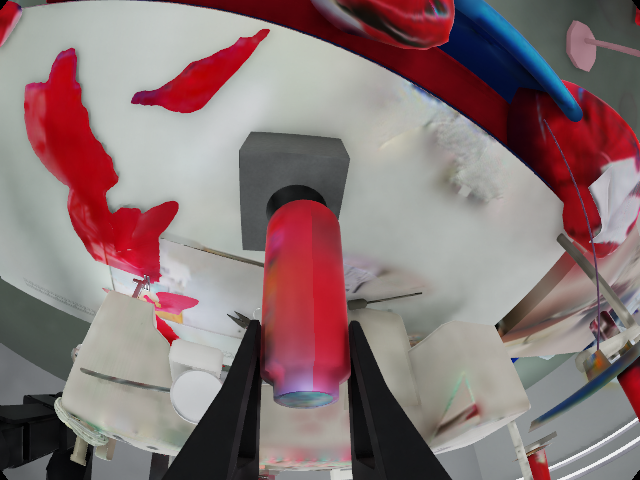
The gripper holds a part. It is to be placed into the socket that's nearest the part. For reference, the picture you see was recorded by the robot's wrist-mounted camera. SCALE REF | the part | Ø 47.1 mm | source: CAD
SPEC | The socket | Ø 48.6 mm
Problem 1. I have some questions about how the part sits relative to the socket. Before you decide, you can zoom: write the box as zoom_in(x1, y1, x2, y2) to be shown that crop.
zoom_in(110, 100, 490, 480)
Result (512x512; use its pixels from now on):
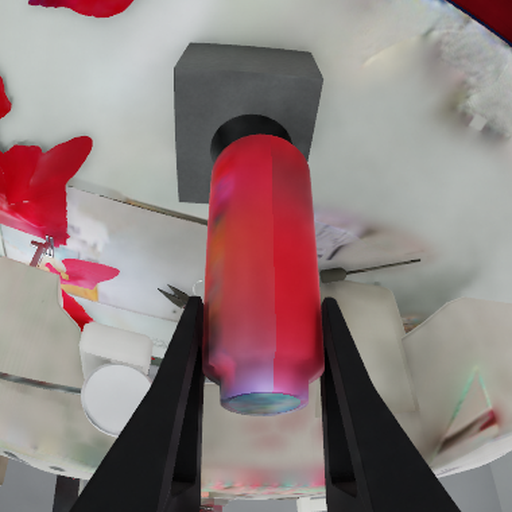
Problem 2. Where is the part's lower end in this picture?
(260, 173)
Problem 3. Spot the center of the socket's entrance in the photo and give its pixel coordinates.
(251, 151)
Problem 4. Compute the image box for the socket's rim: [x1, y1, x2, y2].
[210, 114, 292, 184]
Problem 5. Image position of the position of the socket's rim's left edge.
(210, 151)
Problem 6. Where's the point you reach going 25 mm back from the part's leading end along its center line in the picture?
(261, 207)
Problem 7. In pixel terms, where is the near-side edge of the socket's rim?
(251, 114)
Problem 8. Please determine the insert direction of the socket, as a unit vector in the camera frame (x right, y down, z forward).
[-0.06, -0.61, 0.79]
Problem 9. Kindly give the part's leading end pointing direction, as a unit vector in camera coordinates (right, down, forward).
[-0.05, -0.62, 0.78]
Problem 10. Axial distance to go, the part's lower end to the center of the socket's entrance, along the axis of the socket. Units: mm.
38.1 mm
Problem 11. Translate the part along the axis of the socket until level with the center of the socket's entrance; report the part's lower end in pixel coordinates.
(259, 135)
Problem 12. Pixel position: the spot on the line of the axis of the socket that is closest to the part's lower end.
(251, 191)
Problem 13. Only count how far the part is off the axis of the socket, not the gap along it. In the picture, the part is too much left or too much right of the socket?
Too much right
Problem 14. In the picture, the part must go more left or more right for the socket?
More left
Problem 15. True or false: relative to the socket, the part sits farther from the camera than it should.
False
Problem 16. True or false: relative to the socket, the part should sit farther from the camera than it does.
True
